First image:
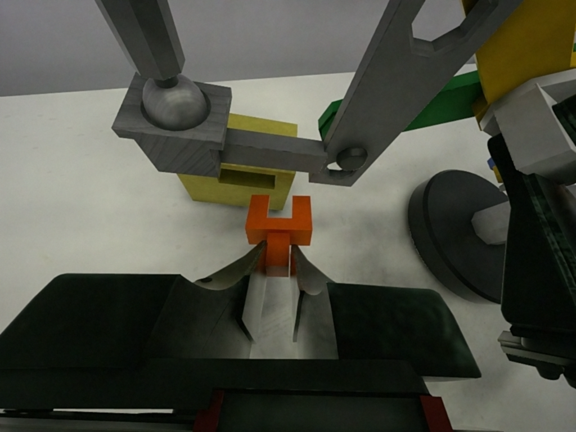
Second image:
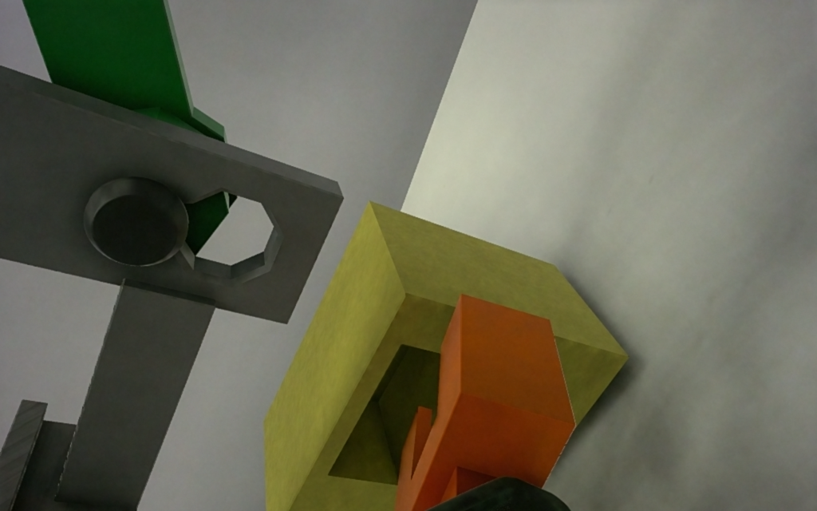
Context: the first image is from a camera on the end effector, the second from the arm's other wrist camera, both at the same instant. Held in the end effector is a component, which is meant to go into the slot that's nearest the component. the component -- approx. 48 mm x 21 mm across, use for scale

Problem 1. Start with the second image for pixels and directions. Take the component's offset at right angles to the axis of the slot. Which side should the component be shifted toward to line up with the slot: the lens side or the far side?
the far side
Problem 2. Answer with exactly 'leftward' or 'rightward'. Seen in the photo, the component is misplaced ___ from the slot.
rightward
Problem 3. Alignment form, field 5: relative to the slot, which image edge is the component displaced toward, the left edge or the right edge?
Right edge
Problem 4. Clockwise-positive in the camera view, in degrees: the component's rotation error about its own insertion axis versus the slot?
-9.8°
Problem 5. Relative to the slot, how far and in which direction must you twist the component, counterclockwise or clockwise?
Twist it 9.8° clockwise.
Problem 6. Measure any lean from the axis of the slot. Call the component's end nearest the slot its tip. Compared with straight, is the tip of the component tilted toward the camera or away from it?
The tip is tilted 10.9° away from the camera.
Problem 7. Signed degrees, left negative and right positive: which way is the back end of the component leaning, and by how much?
-15.1°
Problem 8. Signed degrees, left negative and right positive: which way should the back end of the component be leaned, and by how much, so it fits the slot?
+15.1°
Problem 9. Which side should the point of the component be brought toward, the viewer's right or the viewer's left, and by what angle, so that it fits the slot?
The viewer's left, 15.1°
